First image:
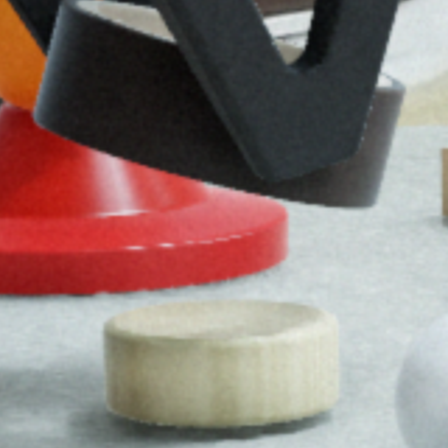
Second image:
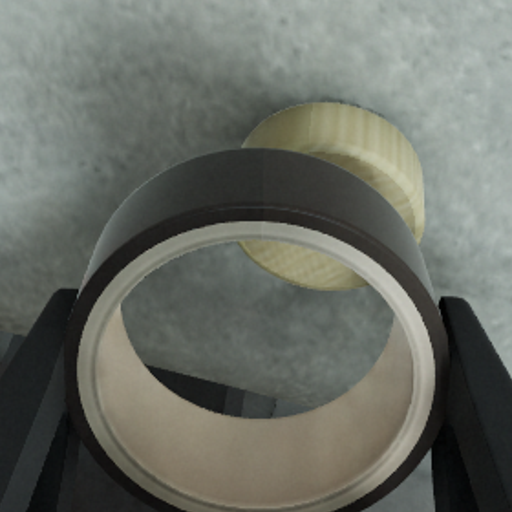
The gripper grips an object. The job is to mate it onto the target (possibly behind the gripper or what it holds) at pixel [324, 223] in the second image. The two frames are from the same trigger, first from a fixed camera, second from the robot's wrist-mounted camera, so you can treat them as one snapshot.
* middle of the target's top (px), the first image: (220, 318)
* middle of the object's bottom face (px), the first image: (204, 161)
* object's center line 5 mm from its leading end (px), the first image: (213, 126)
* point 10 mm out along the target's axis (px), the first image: (218, 246)
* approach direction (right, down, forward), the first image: [0.02, 0.98, 0.18]
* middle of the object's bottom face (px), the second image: (257, 303)
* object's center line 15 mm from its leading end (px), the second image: (255, 371)
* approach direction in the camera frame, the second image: [0.14, -0.52, 0.84]
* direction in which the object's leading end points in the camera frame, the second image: [0.03, -0.29, 0.96]
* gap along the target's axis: 20.4 mm
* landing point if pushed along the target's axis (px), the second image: (272, 207)
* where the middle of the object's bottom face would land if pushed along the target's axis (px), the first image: (208, 307)
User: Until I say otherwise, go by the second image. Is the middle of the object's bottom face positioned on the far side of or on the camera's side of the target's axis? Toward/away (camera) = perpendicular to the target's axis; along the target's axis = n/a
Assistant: camera's side
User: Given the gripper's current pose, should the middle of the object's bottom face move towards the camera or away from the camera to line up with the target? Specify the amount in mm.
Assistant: away, 1.9 mm
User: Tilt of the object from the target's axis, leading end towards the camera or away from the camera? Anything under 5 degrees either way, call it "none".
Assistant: away
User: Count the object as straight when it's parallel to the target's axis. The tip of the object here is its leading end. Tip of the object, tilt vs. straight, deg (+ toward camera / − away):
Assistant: -14.9°
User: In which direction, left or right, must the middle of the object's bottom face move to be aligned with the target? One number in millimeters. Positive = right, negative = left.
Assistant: +8.6
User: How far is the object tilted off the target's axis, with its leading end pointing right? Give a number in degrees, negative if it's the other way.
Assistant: -4.9
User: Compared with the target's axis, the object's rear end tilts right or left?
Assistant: right
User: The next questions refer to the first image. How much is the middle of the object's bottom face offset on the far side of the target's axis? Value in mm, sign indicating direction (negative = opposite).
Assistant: +8.7
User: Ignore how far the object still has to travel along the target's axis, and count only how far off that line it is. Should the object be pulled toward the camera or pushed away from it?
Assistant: pulled
